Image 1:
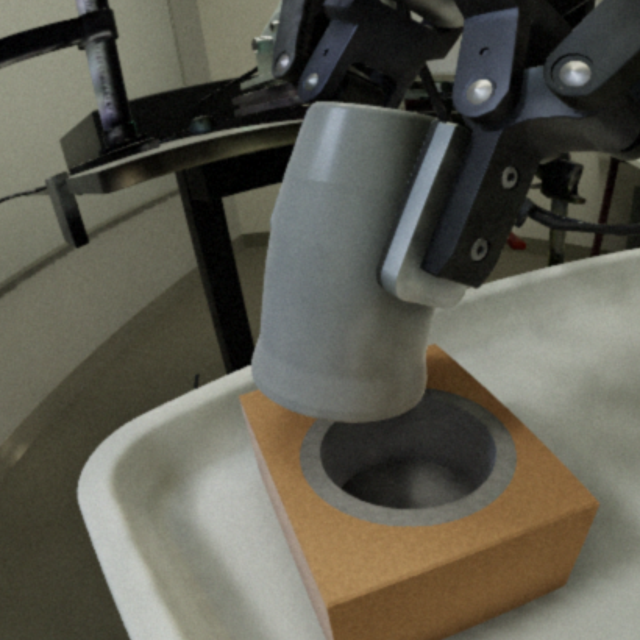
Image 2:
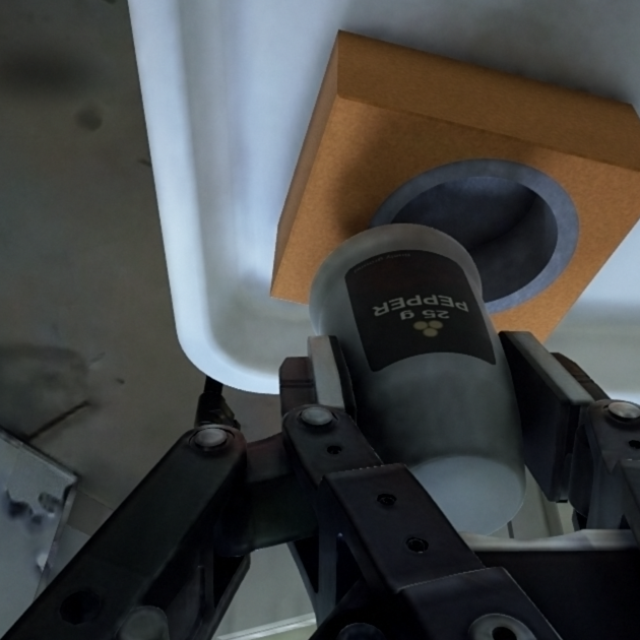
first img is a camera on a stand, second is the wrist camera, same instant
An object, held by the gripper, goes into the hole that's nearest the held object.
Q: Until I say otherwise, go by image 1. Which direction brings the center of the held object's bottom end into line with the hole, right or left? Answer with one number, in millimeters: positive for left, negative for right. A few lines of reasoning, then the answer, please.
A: Leading end at (338, 374), hole at (408, 445)
Gap along the axis ≈ 15.1 mm
Pushed straight in, it lands at (343, 419)
Its miss has a component of 62.7 px left
Scale that way ≈ 3.61 px/mm
Offset = 62.7 / 3.61 = 17.4 mm
So: -17.4
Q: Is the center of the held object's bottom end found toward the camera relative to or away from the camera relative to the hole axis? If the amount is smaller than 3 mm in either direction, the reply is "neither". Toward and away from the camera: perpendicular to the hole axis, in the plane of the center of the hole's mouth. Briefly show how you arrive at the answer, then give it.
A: Image 1: leading end at (338, 374), hole at (408, 445)
Image 2: leading end at (392, 297), hole at (468, 246)
Let g be the gap along the axis, d the offset away from image 1's camera, and s the offset to the right in image 1
s ≈ -17.4 mm
In image 1 it looks 19.3 mm out along the axis: 0.77 g + 0.63 d + 0.05 s = 19.3
In image 2 it looks 9.8 mm out along the axis: 0.66 g - 0.6 d - 0.45 s = 9.8
Solving: g = 15.2 mm, d = 13.4 mm
So: away
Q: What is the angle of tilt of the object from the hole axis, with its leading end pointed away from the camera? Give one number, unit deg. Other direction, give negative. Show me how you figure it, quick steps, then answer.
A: If it were straight, the object would be seen about 59° from end-on
It's seen about 60° from end-on
Its tail end leans 60 - 59 = 1° away from the camera, so its leading end points toward the camera
So: -1
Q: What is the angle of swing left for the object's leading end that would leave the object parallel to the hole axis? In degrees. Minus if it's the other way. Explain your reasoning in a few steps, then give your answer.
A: Leading end at (338, 374)
50 mm back along its center line: (363, 191)
If it were straight, that would be at (316, 191)
The difference has a component of 46.9 px right
At about 4.56 px/mm, that's 46.9 / 4.56 = 10.3 mm
Its tail end leans asin(10.3 / 50) = 12° that way, so its leading end points left
So: -12
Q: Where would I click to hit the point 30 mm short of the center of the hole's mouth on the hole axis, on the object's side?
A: (407, 345)
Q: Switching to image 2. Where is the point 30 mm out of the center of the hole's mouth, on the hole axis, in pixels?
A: (483, 324)
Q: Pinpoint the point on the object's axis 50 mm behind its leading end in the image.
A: (430, 427)
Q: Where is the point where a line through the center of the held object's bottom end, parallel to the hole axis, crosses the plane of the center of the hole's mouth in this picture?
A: (390, 260)
